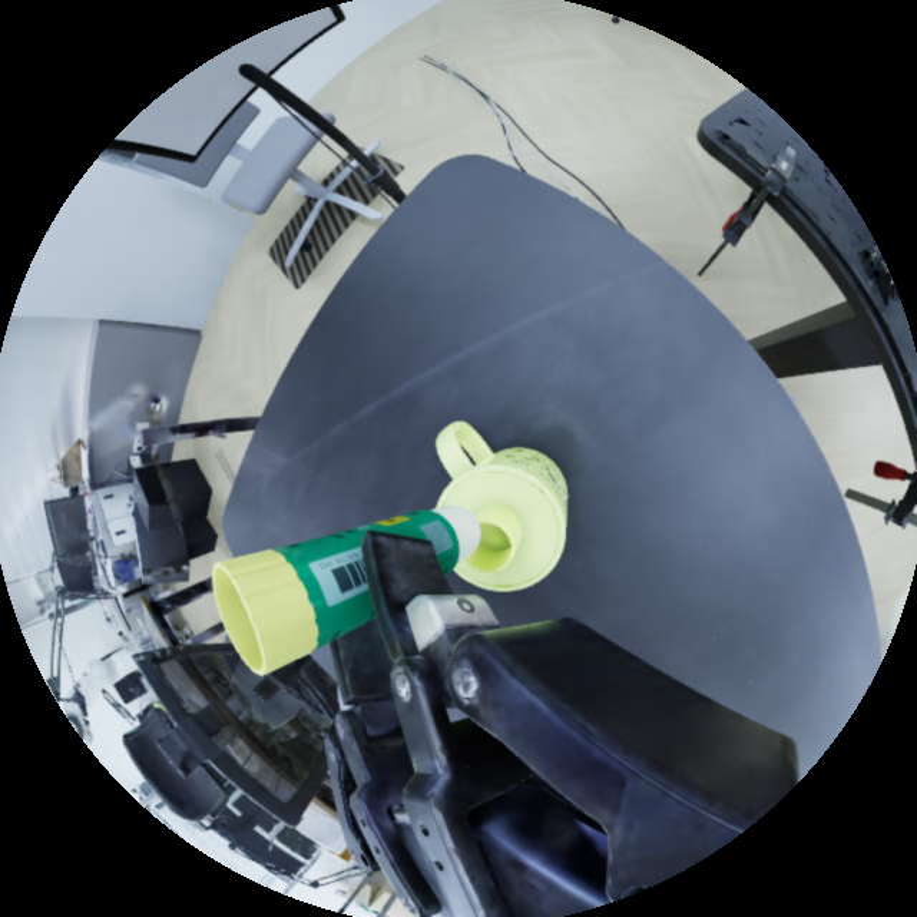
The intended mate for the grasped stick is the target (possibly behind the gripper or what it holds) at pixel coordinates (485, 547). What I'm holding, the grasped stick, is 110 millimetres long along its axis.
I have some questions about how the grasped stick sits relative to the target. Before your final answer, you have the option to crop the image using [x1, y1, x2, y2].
[280, 340, 600, 660]
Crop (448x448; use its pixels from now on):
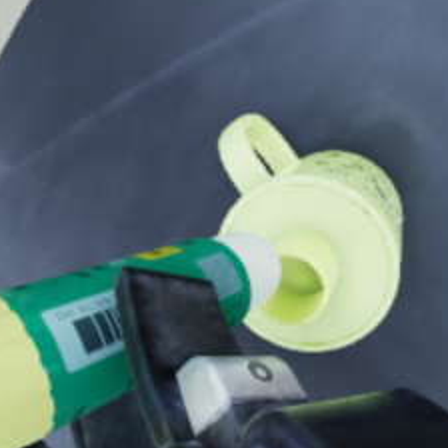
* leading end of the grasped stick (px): (249, 266)
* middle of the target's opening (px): (287, 290)
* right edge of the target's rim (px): (324, 294)
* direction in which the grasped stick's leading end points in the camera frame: [0.50, -0.04, 0.87]
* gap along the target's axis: 13.5 mm
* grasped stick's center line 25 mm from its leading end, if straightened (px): (222, 294)
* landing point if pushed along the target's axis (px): (261, 255)
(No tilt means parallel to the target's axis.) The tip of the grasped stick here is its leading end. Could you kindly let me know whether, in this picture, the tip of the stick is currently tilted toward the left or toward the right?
The tip is tilted toward the right.
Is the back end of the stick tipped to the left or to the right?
left
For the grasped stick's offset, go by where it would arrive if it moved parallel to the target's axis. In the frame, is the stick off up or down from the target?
up
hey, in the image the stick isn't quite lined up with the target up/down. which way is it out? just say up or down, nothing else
up
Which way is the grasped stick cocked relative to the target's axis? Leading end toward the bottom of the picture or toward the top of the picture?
down
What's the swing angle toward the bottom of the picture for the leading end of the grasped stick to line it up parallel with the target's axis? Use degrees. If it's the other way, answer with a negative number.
-4
